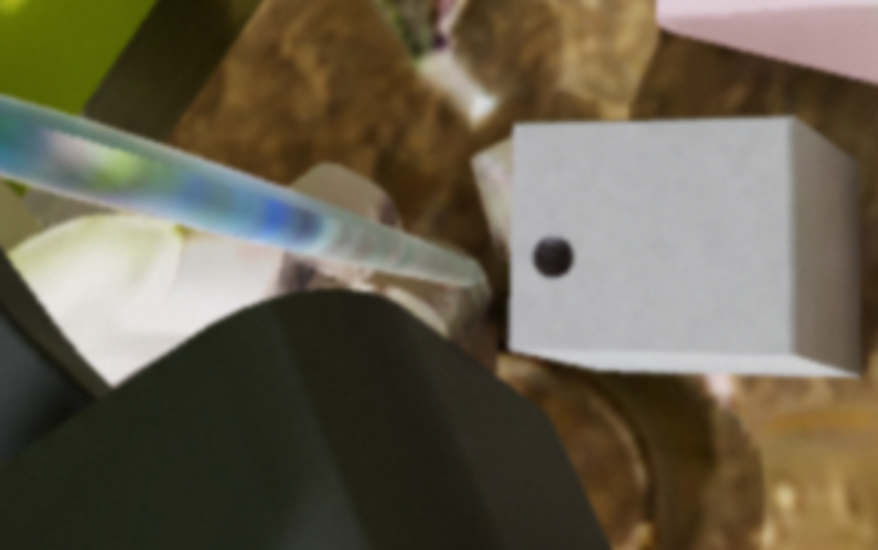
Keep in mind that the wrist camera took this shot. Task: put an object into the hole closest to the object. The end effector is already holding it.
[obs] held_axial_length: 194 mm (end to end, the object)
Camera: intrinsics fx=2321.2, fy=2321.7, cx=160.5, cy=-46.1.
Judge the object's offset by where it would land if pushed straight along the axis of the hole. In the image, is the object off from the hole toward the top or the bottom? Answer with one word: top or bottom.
bottom
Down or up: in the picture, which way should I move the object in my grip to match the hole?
up
